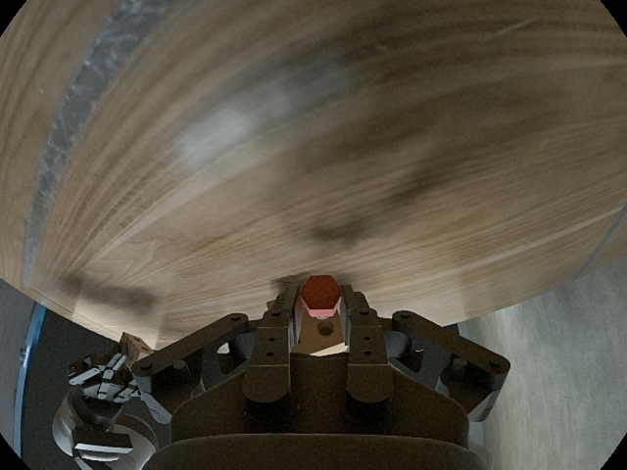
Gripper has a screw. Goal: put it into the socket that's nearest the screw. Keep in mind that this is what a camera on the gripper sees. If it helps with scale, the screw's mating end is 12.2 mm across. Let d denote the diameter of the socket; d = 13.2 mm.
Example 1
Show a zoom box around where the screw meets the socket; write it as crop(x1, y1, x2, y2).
crop(270, 260, 370, 360)
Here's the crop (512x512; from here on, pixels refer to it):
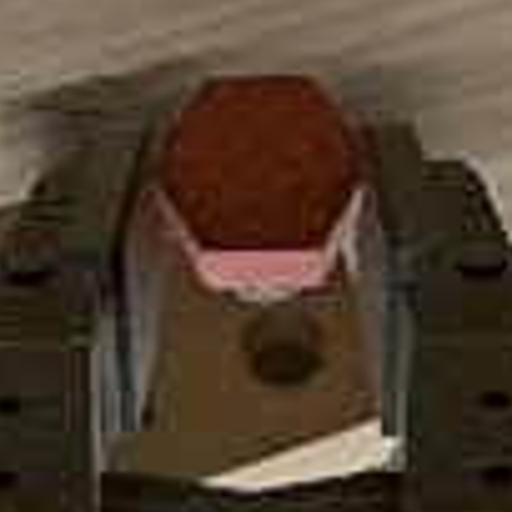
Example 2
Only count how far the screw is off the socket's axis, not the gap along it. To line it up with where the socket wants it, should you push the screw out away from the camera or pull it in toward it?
Pull in
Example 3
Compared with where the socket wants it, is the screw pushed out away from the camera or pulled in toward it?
Pushed out
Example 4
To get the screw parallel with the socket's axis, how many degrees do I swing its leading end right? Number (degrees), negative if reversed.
-0.7
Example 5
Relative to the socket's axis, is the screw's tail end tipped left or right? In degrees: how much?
0.7° left
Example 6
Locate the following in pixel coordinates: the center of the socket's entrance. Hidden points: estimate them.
(282,347)
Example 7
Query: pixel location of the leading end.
(265,262)
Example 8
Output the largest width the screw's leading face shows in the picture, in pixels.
91
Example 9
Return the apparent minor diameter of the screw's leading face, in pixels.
84
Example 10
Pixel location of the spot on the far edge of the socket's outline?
(282,307)
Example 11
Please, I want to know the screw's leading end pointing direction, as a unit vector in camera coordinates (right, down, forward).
[0.05, 0.60, 0.80]
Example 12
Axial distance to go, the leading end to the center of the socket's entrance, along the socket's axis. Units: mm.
Can't tell exactly at this size: about 17 to 38 mm. A closer look would settle it.
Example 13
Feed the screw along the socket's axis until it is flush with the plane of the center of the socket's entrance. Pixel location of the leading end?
(267,325)
